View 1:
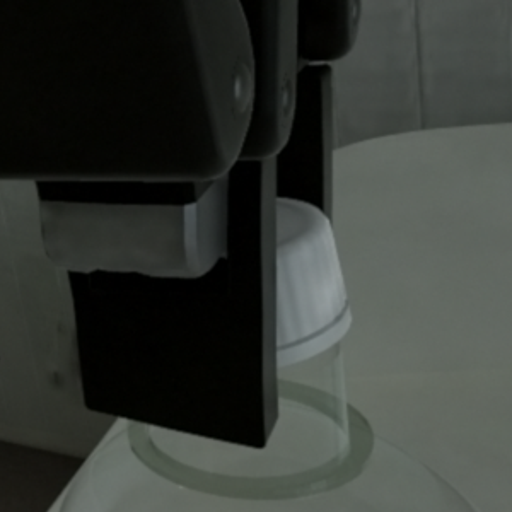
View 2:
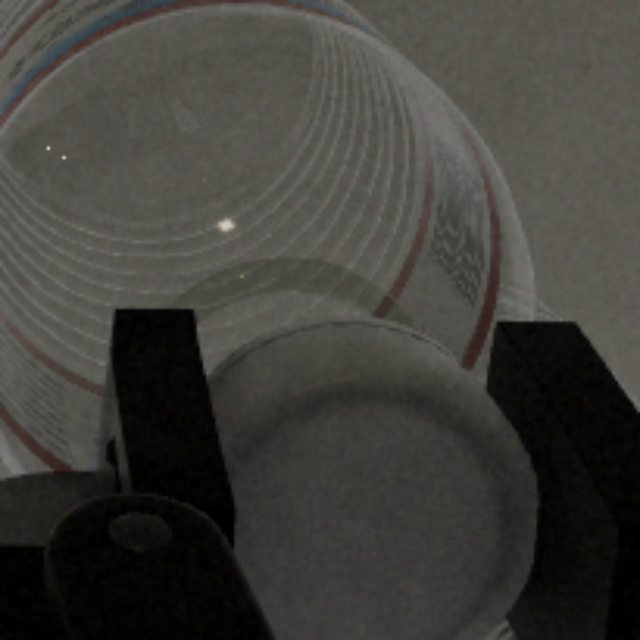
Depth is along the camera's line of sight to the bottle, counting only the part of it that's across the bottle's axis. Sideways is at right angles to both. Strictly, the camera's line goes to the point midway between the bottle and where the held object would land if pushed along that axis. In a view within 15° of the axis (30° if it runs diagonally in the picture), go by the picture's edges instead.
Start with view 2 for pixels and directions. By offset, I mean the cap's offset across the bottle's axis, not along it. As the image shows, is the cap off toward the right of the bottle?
Yes
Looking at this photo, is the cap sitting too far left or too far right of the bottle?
It's sitting too far right.
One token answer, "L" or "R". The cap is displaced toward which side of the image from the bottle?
R
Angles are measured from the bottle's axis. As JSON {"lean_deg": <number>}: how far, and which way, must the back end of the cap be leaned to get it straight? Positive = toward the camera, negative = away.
{"lean_deg": -4}
